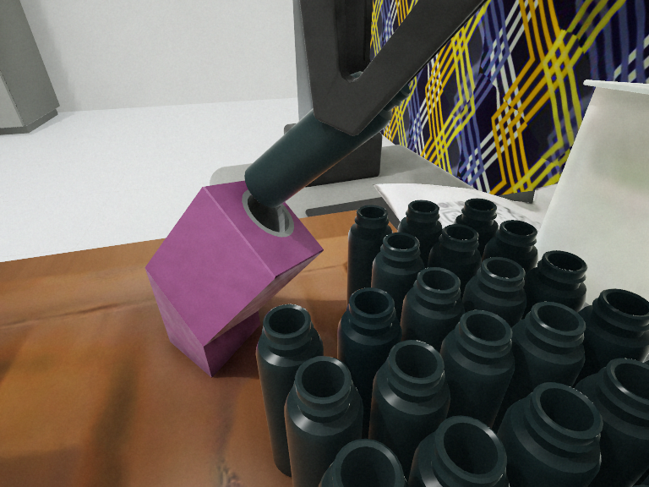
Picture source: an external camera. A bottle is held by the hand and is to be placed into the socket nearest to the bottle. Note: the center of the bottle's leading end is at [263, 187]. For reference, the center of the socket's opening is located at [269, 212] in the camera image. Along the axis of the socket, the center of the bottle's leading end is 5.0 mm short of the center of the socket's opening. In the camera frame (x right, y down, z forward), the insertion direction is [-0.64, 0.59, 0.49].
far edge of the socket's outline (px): [276, 202]
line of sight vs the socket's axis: 58°
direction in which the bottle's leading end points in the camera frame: [-0.70, 0.41, 0.58]
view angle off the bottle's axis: 52°
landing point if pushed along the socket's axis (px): [256, 195]
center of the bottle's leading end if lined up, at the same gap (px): [276, 204]

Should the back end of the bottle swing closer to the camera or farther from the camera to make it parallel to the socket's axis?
farther

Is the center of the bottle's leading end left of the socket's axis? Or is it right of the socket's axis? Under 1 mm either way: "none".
left

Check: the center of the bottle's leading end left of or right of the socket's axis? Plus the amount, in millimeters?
left, 8 mm

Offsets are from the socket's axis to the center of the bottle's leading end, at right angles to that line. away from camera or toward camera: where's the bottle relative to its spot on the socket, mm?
away from camera, 3 mm

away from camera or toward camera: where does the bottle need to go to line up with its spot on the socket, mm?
toward camera, 3 mm

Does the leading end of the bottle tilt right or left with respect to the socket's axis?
left
